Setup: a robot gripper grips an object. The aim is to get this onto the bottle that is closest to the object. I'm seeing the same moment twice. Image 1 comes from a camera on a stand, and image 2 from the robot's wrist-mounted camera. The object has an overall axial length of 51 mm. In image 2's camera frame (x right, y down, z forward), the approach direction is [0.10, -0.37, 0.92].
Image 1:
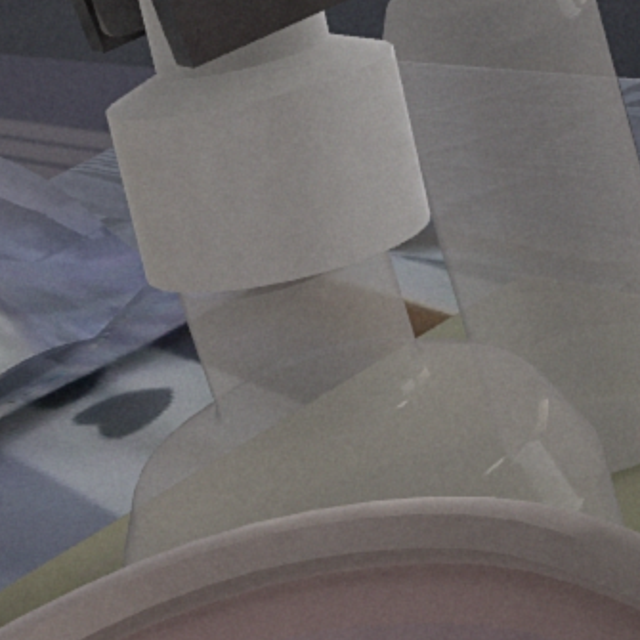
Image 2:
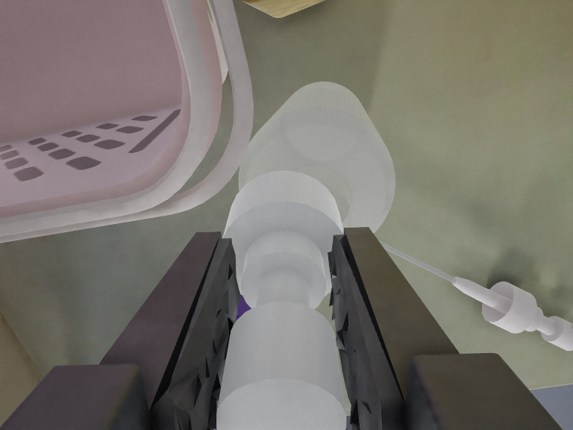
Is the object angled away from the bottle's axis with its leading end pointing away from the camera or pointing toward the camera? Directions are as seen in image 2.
Toward
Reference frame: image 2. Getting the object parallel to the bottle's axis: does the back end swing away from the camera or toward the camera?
Toward
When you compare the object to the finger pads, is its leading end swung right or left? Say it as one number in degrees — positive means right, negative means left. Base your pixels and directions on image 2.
1
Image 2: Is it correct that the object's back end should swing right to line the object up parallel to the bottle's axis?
No
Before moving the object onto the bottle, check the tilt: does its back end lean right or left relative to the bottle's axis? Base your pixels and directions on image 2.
Right
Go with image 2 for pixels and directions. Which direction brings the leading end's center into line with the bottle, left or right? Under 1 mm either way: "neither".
Right
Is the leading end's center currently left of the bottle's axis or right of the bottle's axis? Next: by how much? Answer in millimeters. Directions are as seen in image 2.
Left, 6.0 mm
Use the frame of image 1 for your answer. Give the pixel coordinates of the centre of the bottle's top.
[318, 384]
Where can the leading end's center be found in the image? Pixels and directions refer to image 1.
[287, 250]
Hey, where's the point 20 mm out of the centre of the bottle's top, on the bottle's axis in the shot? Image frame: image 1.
[254, 185]
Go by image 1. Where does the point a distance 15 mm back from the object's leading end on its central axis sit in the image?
[255, 82]
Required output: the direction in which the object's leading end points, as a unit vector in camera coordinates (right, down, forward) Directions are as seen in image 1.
[0.20, 0.96, 0.18]
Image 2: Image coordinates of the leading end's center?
[284, 220]
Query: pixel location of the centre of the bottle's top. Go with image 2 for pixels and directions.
[313, 201]
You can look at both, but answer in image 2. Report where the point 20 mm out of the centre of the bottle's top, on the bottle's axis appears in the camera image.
[309, 232]
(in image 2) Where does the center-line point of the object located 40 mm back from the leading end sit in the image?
[279, 363]
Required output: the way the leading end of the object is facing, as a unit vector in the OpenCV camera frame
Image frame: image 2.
[0.01, -0.50, 0.87]
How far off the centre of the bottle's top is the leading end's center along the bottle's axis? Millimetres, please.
15.4 mm
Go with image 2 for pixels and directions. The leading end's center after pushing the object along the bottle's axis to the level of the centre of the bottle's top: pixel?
[290, 198]
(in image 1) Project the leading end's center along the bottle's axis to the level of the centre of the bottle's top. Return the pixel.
[337, 407]
